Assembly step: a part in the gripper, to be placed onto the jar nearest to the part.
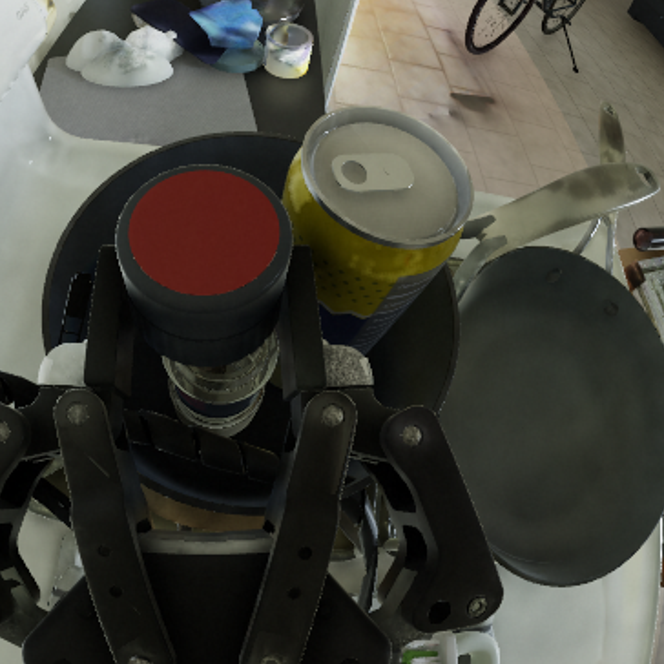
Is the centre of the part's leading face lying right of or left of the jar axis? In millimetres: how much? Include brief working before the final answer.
Lower end at (205, 294), jar at (221, 332)
Gap along the axis ≈ 18.3 mm
Pushed straight on, it lands at (206, 319)
Its miss has a component of 15.2 px left
Scale that way ≈ 3.12 px/mm
Offset = 15.2 / 3.12 = 4.9 mm
Final answer: left, 4.9 mm

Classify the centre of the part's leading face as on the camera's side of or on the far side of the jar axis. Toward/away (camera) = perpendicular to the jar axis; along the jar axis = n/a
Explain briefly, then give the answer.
Lower end at (205, 294), jar at (221, 332)
Gap along the axis ≈ 18.3 mm
Pushed straight on, it lands at (206, 319)
Its miss has a component of 12.4 px away from the camera
Scale that way ≈ 2.87 px/mm
Offset = 12.4 / 2.87 = 4.3 mm
Final answer: far side
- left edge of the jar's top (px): (168, 330)
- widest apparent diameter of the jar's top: 103 px
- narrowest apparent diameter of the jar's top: 95 px
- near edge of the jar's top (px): (220, 382)
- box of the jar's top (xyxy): [169, 285, 272, 382]
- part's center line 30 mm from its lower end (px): (204, 236)
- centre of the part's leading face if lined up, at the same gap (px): (222, 308)
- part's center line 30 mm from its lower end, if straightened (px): (204, 237)
